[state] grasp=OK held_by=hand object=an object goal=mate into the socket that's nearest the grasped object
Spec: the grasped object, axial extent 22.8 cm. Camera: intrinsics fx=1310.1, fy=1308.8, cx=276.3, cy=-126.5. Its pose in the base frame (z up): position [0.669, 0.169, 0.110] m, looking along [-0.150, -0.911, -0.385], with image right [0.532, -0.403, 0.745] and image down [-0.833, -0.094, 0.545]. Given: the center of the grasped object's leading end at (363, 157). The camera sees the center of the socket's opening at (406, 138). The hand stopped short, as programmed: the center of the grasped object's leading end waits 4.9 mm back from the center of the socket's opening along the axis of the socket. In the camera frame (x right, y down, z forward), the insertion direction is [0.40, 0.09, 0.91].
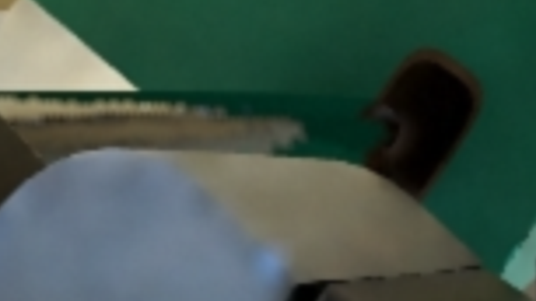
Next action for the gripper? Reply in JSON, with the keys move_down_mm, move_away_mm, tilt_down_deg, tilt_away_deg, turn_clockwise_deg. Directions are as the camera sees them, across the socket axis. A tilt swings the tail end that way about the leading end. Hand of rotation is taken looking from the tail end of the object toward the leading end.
{"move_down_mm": -0.7, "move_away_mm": -3.9, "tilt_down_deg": 5, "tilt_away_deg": 0, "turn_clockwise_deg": 0}
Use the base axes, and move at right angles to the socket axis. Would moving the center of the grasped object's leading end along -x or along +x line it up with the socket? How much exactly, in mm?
+x, 3.6 mm
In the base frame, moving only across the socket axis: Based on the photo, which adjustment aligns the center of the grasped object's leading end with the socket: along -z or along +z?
+z
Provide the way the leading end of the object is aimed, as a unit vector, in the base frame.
[-0.05, -1.00, 0.08]
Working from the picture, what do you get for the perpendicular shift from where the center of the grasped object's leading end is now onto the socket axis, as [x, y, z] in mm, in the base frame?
[3.6, 0.0, 1.8]
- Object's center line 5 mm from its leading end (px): (347, 157)
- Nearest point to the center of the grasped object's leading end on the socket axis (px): (392, 142)
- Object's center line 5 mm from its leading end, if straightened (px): (348, 162)
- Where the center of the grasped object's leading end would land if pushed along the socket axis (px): (377, 153)
